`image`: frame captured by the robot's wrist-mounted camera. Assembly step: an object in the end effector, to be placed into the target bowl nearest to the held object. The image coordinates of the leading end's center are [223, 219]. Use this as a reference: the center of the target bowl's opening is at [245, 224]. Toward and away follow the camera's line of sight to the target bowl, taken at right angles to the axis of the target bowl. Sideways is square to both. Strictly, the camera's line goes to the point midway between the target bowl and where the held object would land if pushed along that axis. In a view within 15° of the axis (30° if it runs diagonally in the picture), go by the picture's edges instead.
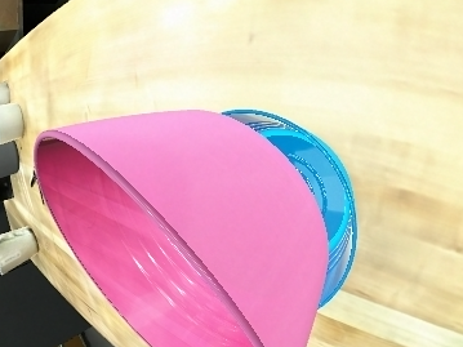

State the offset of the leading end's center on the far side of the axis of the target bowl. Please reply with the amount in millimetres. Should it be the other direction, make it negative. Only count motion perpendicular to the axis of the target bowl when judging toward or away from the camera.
-17.2

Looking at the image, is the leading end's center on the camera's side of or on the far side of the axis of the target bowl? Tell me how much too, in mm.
17.2 mm to the camera's side

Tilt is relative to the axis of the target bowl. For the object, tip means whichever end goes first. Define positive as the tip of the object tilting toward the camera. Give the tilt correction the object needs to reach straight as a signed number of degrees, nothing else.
-13

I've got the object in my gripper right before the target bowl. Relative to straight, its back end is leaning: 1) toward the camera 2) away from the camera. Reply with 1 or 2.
2

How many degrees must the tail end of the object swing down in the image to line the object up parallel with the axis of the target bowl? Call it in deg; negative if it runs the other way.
-10
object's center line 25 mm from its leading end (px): [181, 256]
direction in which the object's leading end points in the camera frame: [0.65, -0.55, 0.52]
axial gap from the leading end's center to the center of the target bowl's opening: 31.5 mm
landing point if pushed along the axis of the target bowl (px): [261, 198]
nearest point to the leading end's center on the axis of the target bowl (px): [208, 248]
